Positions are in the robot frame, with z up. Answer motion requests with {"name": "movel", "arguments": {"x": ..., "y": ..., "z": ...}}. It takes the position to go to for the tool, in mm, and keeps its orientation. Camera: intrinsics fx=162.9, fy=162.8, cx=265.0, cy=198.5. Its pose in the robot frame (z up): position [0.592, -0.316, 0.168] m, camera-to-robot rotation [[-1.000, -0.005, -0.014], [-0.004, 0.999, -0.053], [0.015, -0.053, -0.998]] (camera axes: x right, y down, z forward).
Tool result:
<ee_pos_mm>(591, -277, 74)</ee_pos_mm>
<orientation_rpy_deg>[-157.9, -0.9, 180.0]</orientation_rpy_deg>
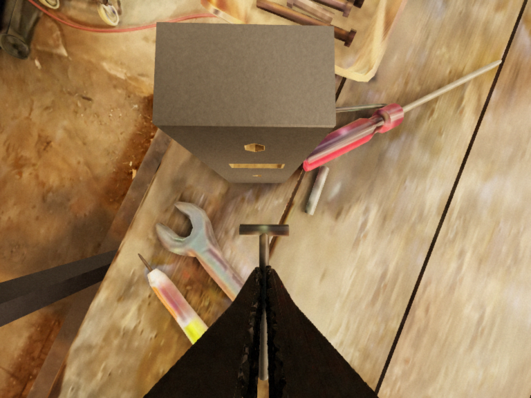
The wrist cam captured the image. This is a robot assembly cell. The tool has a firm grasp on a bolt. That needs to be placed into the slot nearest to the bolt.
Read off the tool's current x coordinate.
591
